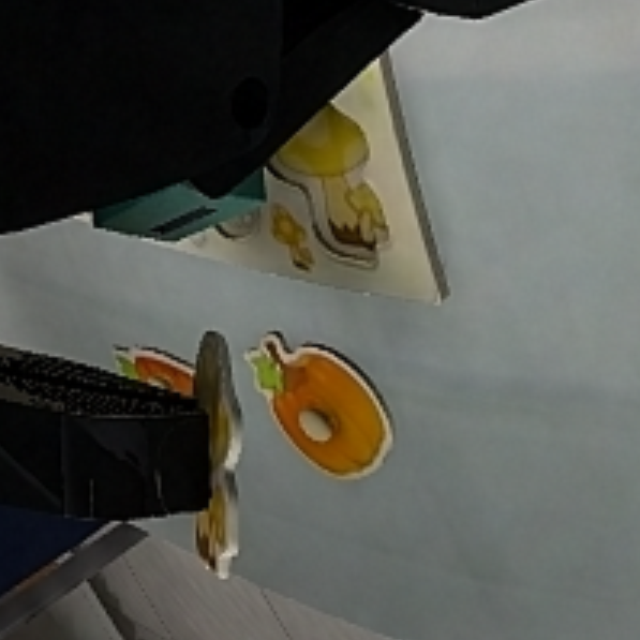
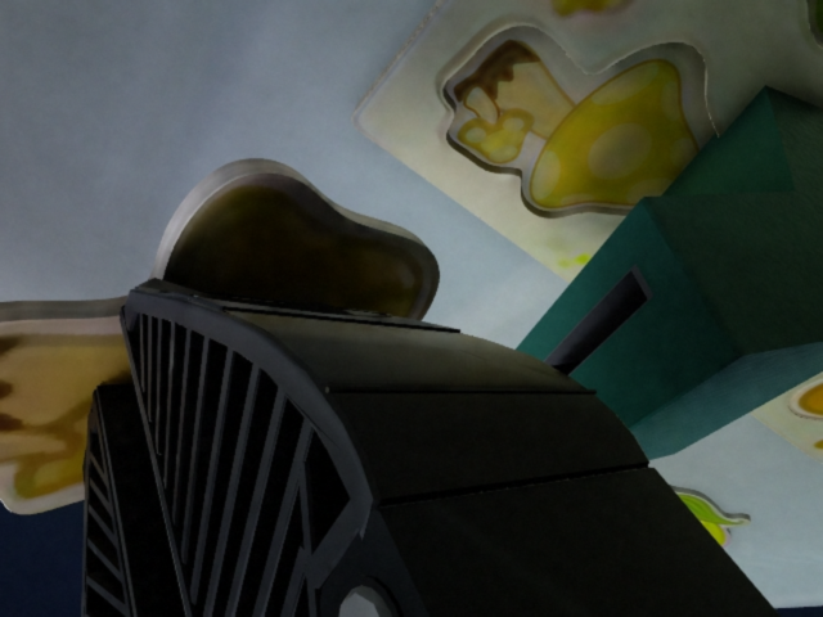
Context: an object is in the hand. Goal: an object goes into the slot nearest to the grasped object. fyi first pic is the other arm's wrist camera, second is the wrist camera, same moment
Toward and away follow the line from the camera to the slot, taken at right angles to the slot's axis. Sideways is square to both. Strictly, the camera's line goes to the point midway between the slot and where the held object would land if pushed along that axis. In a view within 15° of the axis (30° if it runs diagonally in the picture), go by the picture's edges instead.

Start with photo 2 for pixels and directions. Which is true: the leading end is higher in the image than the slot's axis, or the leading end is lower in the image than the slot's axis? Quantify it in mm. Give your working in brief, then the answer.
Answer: Leading end at [435, 275], slot at [585, 338]
Gap along the axis ≈ 28.4 mm
Pushed straight in, it lands at [586, 262]
Its miss has a component of 75.3 px toward the top of the picture
Scale that way ≈ 5.81 px/mm
Offset = 75.3 / 5.81 = 13.0 mm
=> 13.0 mm higher
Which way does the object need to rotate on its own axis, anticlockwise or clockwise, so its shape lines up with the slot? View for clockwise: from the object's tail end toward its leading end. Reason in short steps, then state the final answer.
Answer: Across its leading end, its midline runs from [430, 269] to [440, 280]
Matched to the slot, that would run from [430, 268] to [439, 282]
So it's rolled about 12° anticlockwise
=> clockwise
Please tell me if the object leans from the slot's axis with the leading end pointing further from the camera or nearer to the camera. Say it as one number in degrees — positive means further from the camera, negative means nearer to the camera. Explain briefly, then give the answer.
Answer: If it were straight, the object would be seen about 65° from end-on
It's seen about 65° from end-on
Its tail end leans 65 - 65 = 0°
=> 0
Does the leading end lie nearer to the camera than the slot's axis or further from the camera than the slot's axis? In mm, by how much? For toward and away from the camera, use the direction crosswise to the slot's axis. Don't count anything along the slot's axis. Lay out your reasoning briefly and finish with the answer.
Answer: Photo 2: leading end at [435, 275], slot at [585, 338]
Photo 1: leading end at [210, 333], slot at [182, 221]
Let g be the gap along the axis, d the offset away from photo 2's camera, and s the offset downward in photo 2
s ≈ -13.0 mm
In photo 2 it looks 20.2 mm out along the axis: 0.79 g + 0.61 d + 0.05 s = 20.2
In photo 1 it looks 30.6 mm out along the axis: 0.97 g - 0.13 d - 0.21 s = 30.6
Solving: g = 28.4 mm, d = -2.6 mm
=> 2.6 mm nearer
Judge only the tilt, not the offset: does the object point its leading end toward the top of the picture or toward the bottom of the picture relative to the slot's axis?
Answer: up
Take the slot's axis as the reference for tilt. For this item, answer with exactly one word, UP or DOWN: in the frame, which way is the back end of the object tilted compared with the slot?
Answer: DOWN
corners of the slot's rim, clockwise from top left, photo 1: [148, 230], [201, 206], [219, 210], [165, 234]
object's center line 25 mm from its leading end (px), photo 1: [211, 419]
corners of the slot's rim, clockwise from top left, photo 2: [630, 269], [647, 299], [549, 393], [538, 367]
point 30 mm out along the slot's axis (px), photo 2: [428, 360]
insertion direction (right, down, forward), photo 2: [0.92, -0.10, 0.37]
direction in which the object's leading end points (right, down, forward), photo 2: [0.86, -0.35, 0.37]
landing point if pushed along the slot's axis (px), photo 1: [198, 232]
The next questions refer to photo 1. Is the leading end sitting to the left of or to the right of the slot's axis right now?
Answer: right
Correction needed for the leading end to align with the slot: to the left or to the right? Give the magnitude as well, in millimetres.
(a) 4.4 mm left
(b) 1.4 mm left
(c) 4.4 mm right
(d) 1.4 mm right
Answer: a
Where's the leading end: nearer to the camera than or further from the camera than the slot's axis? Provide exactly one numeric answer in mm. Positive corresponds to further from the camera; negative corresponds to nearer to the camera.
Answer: +12.5
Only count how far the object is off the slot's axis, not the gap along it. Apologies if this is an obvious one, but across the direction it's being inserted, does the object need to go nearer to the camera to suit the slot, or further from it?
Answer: nearer
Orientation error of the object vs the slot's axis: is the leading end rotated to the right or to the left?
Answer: right
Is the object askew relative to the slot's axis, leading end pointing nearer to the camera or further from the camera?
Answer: further
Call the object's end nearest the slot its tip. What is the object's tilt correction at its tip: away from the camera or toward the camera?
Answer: The tip needs 13° toward the camera.
